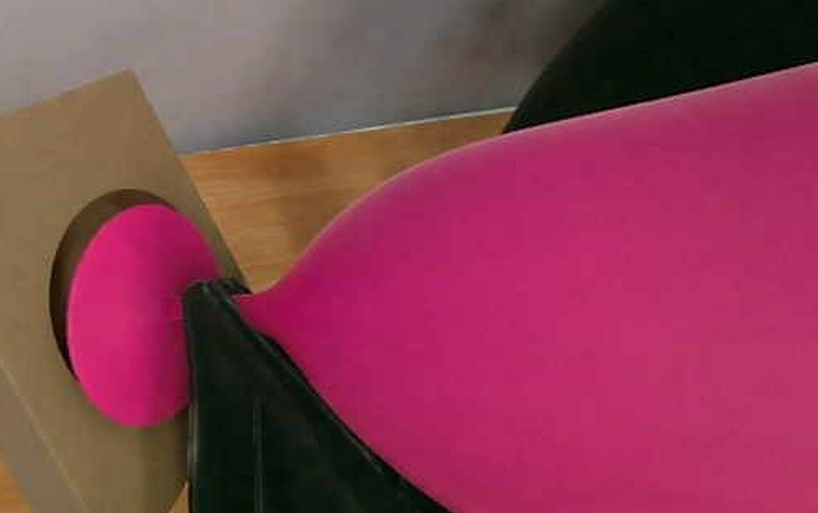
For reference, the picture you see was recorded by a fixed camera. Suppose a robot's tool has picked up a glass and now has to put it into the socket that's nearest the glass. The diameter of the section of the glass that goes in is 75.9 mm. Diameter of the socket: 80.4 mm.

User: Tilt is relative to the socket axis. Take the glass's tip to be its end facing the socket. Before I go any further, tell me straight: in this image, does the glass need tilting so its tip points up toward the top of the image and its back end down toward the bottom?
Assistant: No
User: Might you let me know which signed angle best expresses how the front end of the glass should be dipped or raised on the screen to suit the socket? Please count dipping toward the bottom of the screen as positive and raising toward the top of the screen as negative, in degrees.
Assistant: +6°
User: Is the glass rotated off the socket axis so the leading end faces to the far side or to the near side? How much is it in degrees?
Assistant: Near side, 1°
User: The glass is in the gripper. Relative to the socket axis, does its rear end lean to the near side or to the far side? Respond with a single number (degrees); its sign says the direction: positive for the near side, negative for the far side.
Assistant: -1
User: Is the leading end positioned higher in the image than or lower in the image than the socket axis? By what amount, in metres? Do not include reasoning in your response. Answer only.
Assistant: Lower, 0.0068 m
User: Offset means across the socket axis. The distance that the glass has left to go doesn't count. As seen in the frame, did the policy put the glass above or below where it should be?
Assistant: Below
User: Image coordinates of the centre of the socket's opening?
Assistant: [143, 288]
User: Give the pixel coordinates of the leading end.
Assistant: [153, 306]
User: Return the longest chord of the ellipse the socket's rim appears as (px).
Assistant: 222 px
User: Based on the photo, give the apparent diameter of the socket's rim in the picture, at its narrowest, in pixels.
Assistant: 164 px
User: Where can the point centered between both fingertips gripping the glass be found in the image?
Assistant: [224, 283]
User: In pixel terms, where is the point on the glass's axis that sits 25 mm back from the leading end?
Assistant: [202, 308]
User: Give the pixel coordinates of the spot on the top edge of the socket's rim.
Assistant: [132, 188]
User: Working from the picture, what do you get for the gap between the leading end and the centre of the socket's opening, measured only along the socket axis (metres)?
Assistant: 0.0060 m
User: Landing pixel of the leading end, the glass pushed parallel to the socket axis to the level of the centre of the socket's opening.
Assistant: [143, 307]
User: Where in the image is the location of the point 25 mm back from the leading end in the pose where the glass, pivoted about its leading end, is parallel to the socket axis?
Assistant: [200, 300]
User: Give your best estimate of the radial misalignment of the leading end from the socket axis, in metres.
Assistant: 0.0069 m
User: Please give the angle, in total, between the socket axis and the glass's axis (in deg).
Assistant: 6°
